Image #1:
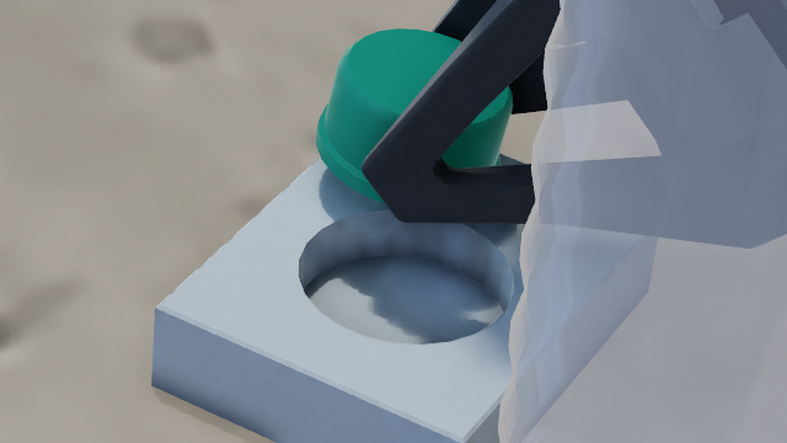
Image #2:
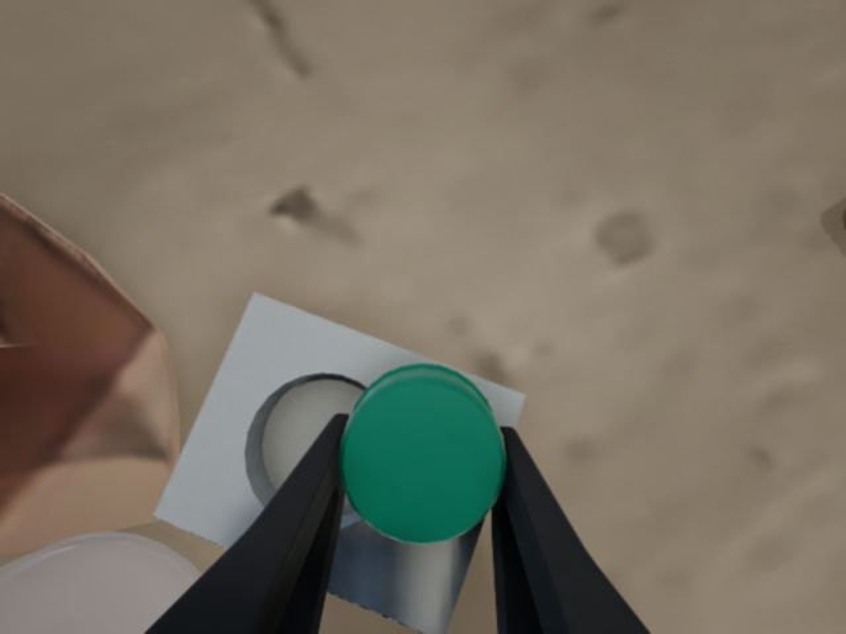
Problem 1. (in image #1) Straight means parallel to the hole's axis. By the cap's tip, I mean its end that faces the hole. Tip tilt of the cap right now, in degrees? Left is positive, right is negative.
+8°

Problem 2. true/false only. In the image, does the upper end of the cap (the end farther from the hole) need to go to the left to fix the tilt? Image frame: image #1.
true

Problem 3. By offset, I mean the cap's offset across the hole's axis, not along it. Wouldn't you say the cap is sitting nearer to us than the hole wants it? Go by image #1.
No

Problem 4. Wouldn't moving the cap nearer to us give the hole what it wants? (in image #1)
Yes

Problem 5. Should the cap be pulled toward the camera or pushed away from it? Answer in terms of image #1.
pulled

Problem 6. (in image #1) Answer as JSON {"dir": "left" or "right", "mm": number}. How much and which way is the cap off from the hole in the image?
{"dir": "left", "mm": 2.6}

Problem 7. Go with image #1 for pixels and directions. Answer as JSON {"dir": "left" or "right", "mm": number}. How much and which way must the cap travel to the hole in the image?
{"dir": "right", "mm": 2.6}
